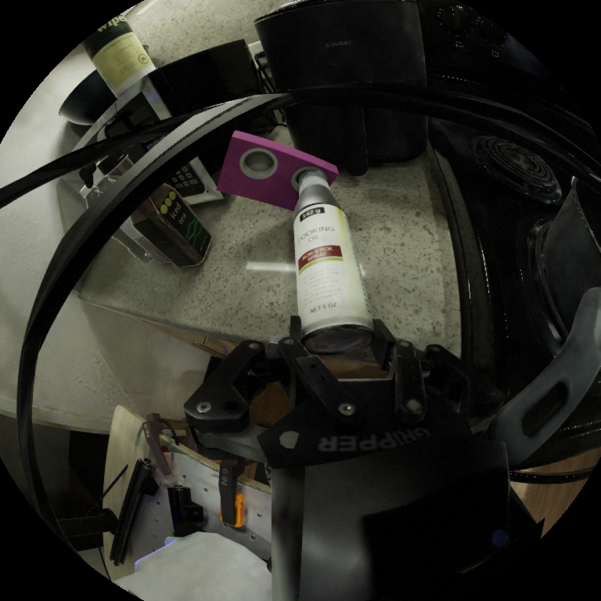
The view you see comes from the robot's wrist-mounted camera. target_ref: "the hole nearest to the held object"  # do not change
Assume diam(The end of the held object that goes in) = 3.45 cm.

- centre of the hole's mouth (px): [309, 181]
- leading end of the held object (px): [312, 180]
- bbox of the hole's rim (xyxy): [294, 169, 323, 192]
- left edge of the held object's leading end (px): [298, 182]
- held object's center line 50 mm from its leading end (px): [316, 202]
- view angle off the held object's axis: 30°
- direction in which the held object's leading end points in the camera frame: [-0.05, -0.86, 0.51]
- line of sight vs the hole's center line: 34°
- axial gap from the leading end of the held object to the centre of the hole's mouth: 1 mm
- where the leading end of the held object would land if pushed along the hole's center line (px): [312, 179]
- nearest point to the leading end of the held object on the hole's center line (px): [309, 181]
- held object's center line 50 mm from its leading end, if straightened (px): [315, 204]

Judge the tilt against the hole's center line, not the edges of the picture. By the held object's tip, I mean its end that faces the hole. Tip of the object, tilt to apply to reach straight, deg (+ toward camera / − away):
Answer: 4°

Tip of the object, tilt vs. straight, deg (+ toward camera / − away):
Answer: -4°

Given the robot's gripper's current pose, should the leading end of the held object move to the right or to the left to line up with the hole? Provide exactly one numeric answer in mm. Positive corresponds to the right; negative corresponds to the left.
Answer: -4
